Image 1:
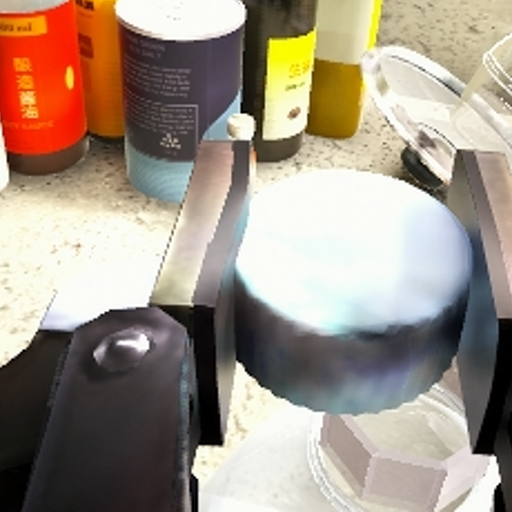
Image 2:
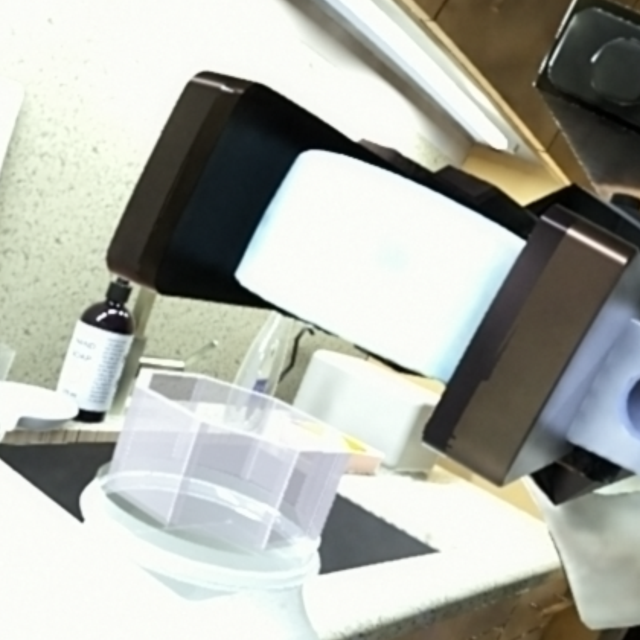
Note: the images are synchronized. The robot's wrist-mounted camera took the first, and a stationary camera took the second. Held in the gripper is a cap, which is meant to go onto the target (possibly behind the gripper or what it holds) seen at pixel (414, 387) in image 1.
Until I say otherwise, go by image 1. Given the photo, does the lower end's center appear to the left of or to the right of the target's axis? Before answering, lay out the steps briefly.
Lower end at x=342, y=316, target at x=414, y=387
Gap along the axis ≈ 12.8 mm
Pushed straight on, it lands at x=332, y=376
Its miss has a component of 82.7 px to the left
Scale that way ≈ 6.77 px/mm
Offset = 82.7 / 6.77 = 12.2 mm
Answer: Left
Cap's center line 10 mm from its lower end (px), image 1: x=347, y=263
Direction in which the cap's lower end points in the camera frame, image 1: [-0.05, 0.83, 0.56]
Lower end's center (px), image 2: x=378, y=339
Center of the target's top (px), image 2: x=243, y=408
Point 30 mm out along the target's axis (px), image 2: x=354, y=156
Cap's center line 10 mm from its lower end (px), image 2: x=424, y=252
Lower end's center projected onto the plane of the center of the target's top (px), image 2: x=330, y=451

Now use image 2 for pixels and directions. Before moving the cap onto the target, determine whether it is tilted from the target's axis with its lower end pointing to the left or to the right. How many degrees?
3° left

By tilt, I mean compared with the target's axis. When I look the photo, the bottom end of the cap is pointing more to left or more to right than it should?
left

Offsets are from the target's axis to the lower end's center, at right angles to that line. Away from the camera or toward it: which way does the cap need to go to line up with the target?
away

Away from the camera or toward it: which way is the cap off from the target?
toward
